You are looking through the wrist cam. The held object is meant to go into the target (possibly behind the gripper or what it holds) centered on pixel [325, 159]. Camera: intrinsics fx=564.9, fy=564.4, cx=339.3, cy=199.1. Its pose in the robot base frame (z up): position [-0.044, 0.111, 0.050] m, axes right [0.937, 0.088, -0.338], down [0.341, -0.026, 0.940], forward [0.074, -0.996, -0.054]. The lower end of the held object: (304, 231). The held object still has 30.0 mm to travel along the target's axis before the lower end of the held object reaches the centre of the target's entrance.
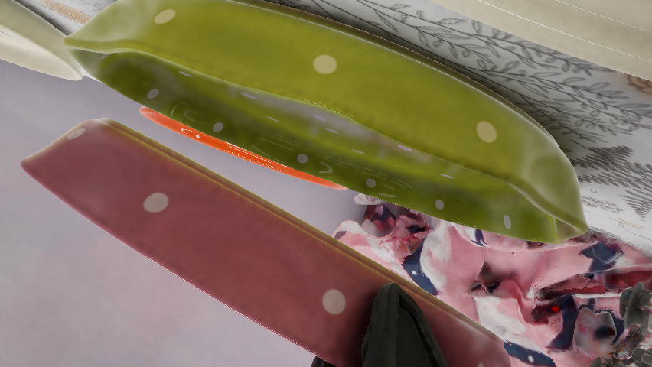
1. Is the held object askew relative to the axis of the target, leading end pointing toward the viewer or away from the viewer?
Away
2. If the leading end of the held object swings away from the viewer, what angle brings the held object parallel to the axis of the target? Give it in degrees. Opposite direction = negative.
-3
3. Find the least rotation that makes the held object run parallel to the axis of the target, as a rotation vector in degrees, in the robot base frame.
[2, 9, 0]
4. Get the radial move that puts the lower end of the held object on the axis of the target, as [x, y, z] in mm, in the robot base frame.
[-1.9, 0.9, 0.0]
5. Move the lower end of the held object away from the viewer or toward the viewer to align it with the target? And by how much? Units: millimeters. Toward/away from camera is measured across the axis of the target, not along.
Hard to tell from this view: probably between 11.0 mm toward and 4.0 mm away. A closer look or another angle would help.
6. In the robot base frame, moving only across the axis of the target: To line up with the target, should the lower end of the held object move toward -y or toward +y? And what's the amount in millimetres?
Unclear from this view: probably between 5.0 mm -y and 10.0 mm +y. A closer look or another angle would help.
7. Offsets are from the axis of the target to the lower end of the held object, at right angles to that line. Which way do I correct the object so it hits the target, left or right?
left
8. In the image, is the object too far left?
No
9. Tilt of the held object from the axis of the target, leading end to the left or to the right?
Right
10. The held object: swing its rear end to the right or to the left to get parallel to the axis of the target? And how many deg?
9° right
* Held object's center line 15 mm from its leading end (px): (285, 264)
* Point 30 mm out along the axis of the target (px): (299, 229)
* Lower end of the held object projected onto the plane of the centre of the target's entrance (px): (329, 160)
